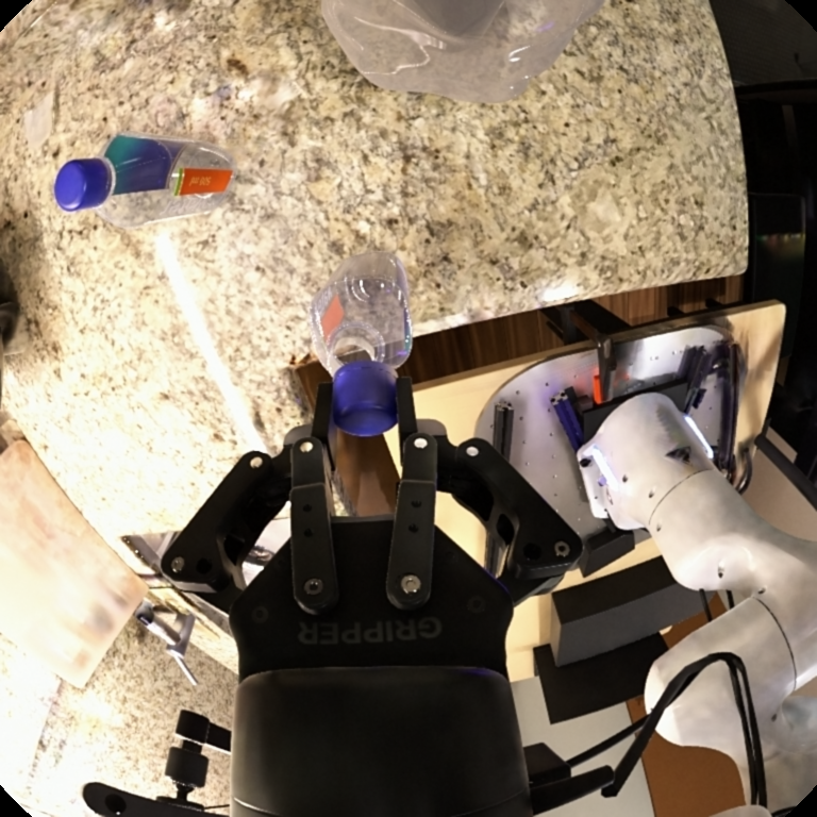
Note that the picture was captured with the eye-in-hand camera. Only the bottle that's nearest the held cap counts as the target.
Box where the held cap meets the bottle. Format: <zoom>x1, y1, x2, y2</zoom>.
<zoom>300, 290, 460, 450</zoom>
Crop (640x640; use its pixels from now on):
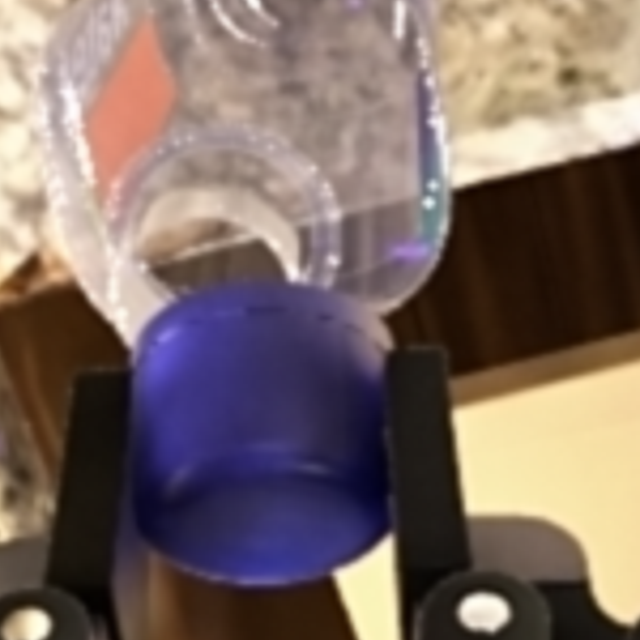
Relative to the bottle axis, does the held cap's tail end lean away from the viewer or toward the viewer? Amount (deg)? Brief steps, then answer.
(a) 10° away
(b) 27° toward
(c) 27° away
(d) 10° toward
Leading end at (262, 357)
20 mm back along its center line: (266, 507)
If it were straight, that would be at (249, 444)
The difference has a component of 70.3 px away from the viewer
At about 7.82 px/mm, that's 70.3 / 7.82 = 9.0 mm
Its tail end leans asin(9.0 / 20) = 27° that way, so its leading end points toward the viewer
Answer: c
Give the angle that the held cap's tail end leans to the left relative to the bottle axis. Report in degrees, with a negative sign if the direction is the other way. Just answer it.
-10
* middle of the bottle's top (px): (206, 296)
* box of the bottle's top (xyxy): [108, 204, 305, 383]
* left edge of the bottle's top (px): (108, 277)
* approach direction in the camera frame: [-0.02, -0.53, 0.85]
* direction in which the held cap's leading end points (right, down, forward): [-0.08, -0.87, 0.49]
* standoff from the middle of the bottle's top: 15.6 mm
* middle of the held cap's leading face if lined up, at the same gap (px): (192, 353)
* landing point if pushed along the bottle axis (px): (271, 300)
